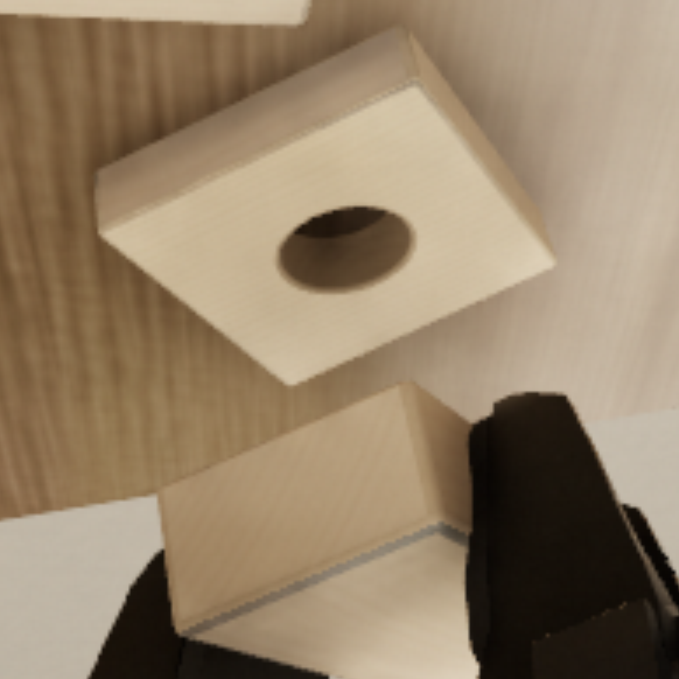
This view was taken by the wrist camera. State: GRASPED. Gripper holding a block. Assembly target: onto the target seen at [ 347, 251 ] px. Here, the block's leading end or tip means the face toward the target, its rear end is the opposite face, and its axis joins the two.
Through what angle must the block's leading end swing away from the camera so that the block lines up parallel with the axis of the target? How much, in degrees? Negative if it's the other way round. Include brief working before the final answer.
Leading end at [408, 500]
10 mm back along its center line: [428, 580]
If it were straight, that would be at [425, 578]
The difference has a component of 3.5 px away from the camera
At about 3.74 px/mm, that's 3.5 / 3.74 = 0.9 mm
Its rear end leans asin(0.9 / 10) = 5° that way, so its leading end points towards the camera
Final answer: 5
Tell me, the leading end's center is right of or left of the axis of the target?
Right
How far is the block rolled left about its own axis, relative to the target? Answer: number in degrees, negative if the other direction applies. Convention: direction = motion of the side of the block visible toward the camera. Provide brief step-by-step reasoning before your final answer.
Across its leading end, its midline runs from [299, 548] to [520, 450]
Matched to the target, that would run from [298, 548] to [520, 450]
So it's rolled about 1° left
Final answer: 1
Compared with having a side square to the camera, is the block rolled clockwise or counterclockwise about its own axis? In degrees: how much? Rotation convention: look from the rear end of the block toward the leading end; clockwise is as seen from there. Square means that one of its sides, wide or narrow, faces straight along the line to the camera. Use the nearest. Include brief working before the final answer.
Across its leading end, its midline runs from [299, 548] to [520, 450]
Square to the camera, that would run from [284, 535] to [528, 465]
So it's rolled about 21° counterclockwise
Final answer: 21 degrees counterclockwise
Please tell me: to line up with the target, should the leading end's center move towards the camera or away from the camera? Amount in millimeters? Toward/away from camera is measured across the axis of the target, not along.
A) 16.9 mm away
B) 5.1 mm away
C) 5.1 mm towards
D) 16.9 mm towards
C
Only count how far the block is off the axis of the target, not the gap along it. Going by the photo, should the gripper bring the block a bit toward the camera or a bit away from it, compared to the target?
A bit toward the camera, 5.1 mm.
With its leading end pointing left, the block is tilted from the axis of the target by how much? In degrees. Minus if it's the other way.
1
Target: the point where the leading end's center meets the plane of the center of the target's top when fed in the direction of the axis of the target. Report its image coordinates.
[358, 272]
